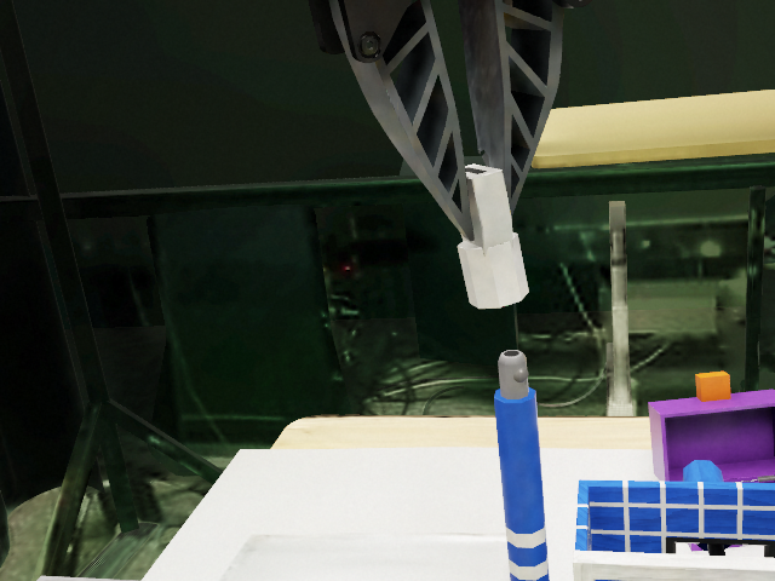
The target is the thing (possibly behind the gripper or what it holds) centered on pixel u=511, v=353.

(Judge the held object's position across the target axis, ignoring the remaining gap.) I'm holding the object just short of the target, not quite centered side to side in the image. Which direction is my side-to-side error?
Leftward.
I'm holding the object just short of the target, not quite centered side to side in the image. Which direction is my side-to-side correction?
Rightward.
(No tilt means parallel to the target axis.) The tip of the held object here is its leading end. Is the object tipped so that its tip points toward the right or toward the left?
Its tip points toward the right.
